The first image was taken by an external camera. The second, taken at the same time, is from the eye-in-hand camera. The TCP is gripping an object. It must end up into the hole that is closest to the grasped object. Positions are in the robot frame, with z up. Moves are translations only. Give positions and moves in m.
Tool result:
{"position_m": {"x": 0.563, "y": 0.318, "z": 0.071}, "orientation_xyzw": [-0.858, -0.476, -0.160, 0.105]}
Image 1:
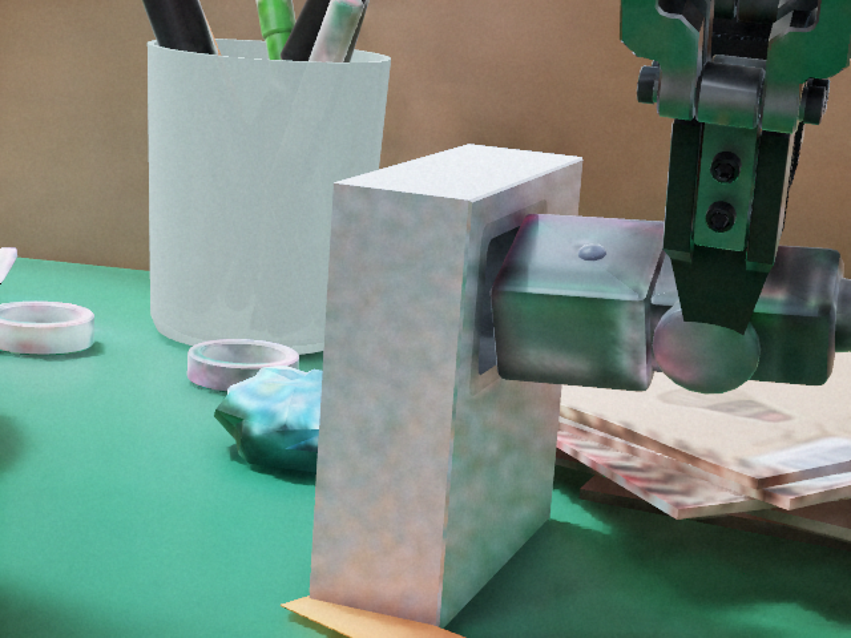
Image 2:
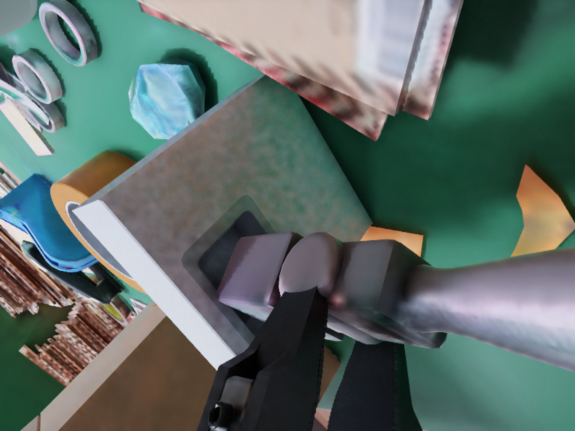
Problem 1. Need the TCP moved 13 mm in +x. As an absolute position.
{"x": 0.576, "y": 0.318, "z": 0.071}
